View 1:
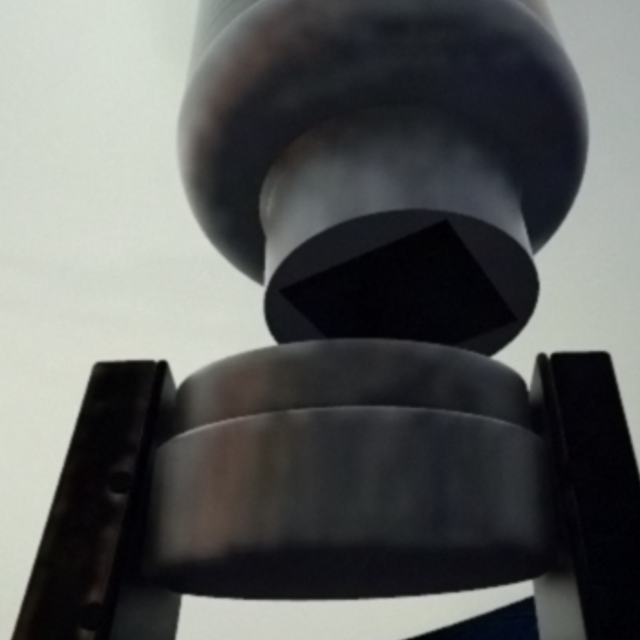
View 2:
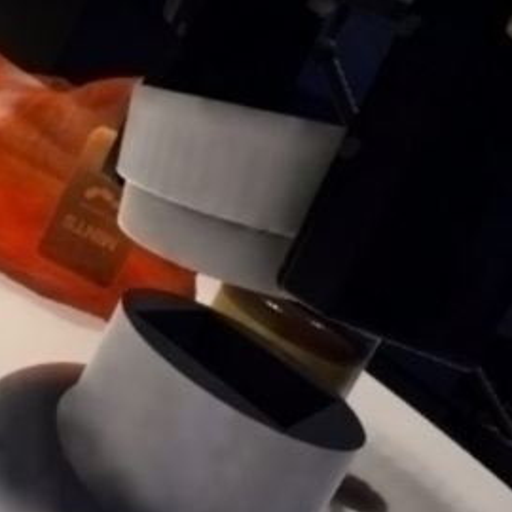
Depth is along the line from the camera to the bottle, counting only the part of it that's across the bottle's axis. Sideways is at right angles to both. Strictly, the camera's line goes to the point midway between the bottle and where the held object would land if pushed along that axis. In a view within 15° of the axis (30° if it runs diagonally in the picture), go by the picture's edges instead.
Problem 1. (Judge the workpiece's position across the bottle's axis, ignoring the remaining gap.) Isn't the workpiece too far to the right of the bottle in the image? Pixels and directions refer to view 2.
No
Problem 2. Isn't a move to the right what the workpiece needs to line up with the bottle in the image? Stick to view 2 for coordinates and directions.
Yes
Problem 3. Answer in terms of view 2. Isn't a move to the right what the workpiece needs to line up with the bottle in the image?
Yes
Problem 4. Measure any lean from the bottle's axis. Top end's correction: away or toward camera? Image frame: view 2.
away
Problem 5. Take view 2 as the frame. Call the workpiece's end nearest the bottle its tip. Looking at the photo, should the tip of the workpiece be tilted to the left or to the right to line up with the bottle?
To the left.
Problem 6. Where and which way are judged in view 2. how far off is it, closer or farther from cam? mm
farther, 4.3 mm
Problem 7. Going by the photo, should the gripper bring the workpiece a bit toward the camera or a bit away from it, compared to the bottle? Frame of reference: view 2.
A bit toward the camera, 4.3 mm.
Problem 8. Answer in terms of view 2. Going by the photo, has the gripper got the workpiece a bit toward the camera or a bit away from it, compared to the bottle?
A bit away from the camera, 4.3 mm.
